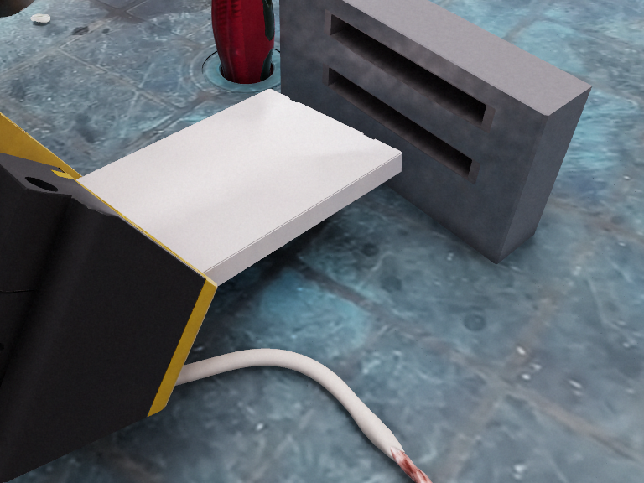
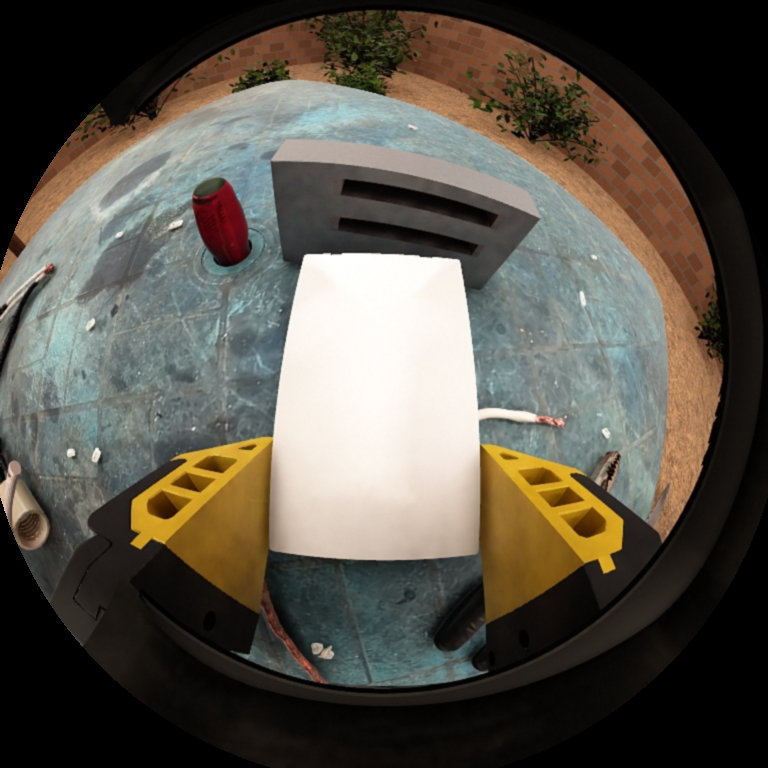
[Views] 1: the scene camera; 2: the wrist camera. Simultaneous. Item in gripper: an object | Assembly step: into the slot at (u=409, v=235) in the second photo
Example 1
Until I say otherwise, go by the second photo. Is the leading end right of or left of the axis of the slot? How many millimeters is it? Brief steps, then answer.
Leading end at (381, 258), slot at (409, 235)
Gap along the axis ≈ 19.4 mm
Pushed straight in, it lands at (383, 231)
Its miss has a component of 26.4 px left
Scale that way ≈ 1.99 px/mm
Offset = 26.4 / 1.99 = 13.3 mm
Final answer: left, 13.3 mm
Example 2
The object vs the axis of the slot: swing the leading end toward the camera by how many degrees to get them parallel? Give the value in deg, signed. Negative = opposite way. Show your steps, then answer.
Leading end at (381, 258)
50 mm back along its center line: (378, 356)
If it were straight, that would be at (375, 357)
The difference has a component of 1.2 px toward the camera
At about 1.02 px/mm, that's 1.2 / 1.02 = 1.2 mm
Its tail end leans asin(1.2 / 50) = 1° that way, so its leading end points away from the camera
Final answer: 1
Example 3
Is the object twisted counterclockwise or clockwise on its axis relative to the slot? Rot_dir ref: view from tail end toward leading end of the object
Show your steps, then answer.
Across its leading end, its midline runs from (305, 259) to (457, 263)
Matched to the slot, that would run from (304, 251) to (453, 271)
So it's rolled about 10° counterclockwise
Final answer: counterclockwise
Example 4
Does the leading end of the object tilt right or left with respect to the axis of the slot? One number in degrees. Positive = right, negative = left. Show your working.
Leading end at (381, 258)
50 mm back along its center line: (378, 356)
If it were straight, that would be at (375, 357)
The difference has a component of 3.1 px right
At about 2.66 px/mm, that's 3.1 / 2.66 = 1.2 mm
Its tail end leans asin(1.2 / 50) = 1° that way, so its leading end points left
Final answer: -1
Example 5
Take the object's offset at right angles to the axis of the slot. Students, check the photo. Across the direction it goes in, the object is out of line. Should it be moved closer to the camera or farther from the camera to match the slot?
Farther
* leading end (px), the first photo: (332, 125)
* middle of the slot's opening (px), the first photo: (394, 120)
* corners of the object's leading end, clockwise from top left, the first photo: (269, 87), (404, 150), (404, 169), (271, 105)
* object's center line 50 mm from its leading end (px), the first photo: (225, 183)
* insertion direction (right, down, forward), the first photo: [0.74, -0.48, 0.47]
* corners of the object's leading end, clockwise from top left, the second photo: (304, 254), (459, 257), (455, 268), (307, 265)
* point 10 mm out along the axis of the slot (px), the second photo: (409, 248)
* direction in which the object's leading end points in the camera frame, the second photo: [0.02, -0.95, 0.31]
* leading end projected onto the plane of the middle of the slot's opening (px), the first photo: (368, 105)
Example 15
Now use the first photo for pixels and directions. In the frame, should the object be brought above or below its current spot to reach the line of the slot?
Below
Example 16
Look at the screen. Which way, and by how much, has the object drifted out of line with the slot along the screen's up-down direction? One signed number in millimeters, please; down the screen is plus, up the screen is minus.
-9.8 mm
